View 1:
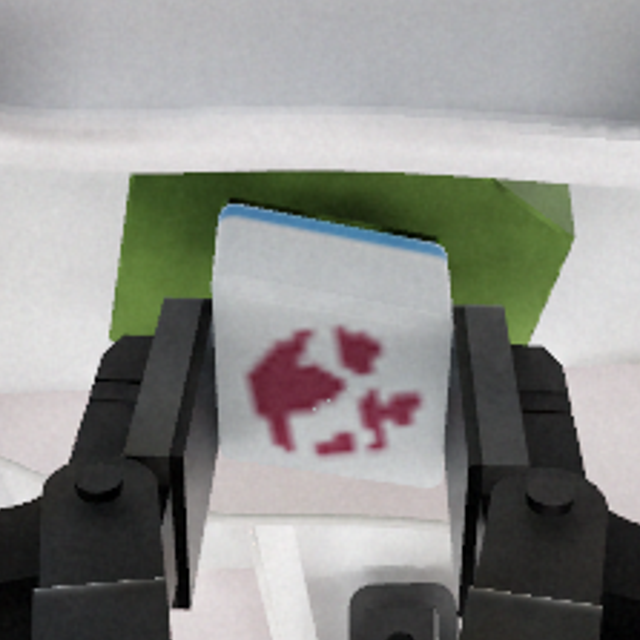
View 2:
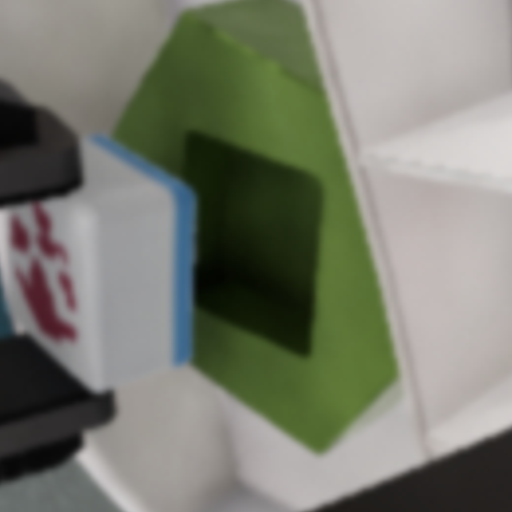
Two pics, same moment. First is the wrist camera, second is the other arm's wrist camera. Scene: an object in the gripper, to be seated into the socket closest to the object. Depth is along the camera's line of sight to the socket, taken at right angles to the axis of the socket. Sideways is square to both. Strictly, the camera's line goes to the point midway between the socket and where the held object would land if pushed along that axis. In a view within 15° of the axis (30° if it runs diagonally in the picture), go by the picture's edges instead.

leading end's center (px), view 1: (332, 305)
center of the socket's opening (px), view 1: (331, 293)
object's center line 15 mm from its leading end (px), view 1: (333, 375)
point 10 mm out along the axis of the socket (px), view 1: (330, 343)
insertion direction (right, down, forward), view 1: [0.03, -0.73, 0.68]
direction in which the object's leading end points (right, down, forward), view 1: [0.00, -0.62, 0.79]
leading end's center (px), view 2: (146, 244)
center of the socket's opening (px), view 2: (243, 242)
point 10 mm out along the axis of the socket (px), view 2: (197, 262)
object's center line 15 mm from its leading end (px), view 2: (64, 266)
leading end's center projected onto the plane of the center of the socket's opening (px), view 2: (201, 222)
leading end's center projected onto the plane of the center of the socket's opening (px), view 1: (335, 245)
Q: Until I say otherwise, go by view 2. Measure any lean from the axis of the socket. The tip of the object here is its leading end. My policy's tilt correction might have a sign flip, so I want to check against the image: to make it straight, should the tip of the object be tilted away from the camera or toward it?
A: The tip should be tilted away from the camera.
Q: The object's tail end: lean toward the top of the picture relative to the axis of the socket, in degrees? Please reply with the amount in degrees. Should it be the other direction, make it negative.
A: 5.7
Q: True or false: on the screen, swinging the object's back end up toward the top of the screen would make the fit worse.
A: True
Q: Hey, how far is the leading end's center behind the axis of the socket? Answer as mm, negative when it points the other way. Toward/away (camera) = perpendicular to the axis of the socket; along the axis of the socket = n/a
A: 8.5
